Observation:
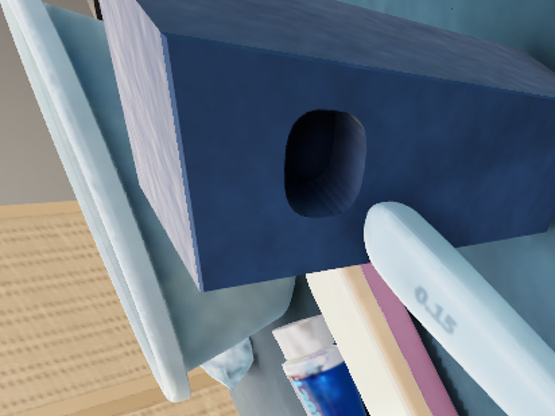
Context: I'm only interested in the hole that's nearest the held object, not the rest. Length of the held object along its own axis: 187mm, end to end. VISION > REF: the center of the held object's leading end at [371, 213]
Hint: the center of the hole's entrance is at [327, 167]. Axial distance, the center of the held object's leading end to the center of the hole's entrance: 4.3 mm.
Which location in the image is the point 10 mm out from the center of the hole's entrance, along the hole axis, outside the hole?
[356, 201]
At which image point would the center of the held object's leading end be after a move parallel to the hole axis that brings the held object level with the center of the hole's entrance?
[359, 199]
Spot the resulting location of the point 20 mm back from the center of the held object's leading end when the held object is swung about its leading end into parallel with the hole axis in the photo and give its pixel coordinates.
[431, 282]
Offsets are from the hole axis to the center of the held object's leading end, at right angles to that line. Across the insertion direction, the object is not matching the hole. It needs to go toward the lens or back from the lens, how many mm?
Toward the lens, 9 mm.
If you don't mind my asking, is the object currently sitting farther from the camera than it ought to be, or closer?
farther
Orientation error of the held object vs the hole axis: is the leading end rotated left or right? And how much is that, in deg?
1° left
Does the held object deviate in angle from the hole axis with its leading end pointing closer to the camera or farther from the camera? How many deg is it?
13° closer
